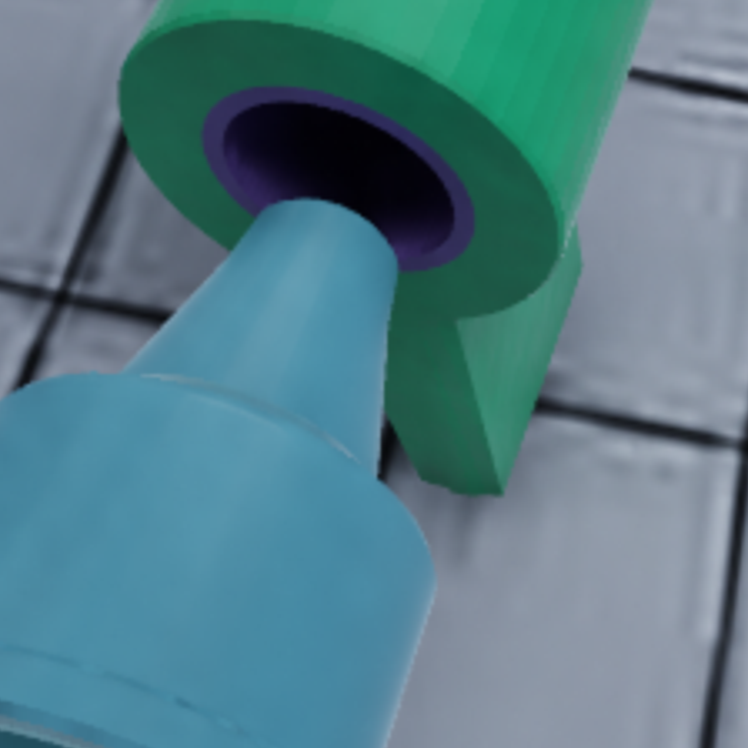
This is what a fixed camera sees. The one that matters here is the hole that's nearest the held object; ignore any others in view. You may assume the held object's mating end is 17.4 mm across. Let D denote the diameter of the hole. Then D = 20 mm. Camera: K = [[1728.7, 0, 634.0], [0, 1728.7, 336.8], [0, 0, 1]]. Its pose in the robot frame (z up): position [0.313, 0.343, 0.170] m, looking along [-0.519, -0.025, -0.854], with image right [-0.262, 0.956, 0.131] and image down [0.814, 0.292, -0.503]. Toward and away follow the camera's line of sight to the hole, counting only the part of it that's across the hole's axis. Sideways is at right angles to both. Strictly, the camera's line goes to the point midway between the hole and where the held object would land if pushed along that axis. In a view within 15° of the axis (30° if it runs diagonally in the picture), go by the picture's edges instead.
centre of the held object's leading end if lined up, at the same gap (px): (305, 255)
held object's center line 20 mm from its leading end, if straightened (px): (233, 457)
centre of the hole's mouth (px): (338, 184)
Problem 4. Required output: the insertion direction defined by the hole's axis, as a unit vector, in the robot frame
[-1.00, 0.00, 0.00]
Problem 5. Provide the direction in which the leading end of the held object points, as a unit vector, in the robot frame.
[-1.00, -0.02, -0.06]
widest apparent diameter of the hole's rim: 248 px
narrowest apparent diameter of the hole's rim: 131 px
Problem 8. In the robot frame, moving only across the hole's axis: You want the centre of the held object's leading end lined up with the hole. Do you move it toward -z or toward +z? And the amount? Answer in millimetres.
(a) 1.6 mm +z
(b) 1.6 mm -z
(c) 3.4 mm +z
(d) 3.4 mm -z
d
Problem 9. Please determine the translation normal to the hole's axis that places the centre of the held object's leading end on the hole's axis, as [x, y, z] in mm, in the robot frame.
[0.0, -2.2, -3.4]
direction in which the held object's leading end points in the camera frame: [0.23, -0.79, 0.57]
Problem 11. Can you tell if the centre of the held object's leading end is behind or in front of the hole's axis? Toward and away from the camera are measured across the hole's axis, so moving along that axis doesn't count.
in front
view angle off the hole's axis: 58°
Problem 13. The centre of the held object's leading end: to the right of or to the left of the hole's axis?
right
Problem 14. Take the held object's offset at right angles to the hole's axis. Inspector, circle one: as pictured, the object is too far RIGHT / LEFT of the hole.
Right
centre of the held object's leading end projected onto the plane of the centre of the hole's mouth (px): (363, 167)
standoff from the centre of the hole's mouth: 7.4 mm
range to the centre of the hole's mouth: 14.4 cm
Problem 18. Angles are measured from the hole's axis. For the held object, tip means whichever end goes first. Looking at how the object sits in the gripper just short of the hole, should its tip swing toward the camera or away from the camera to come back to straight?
Its tip should swing 3° toward the camera.
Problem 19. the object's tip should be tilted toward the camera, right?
yes
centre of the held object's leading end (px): (331, 240)
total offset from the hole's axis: 4.1 mm
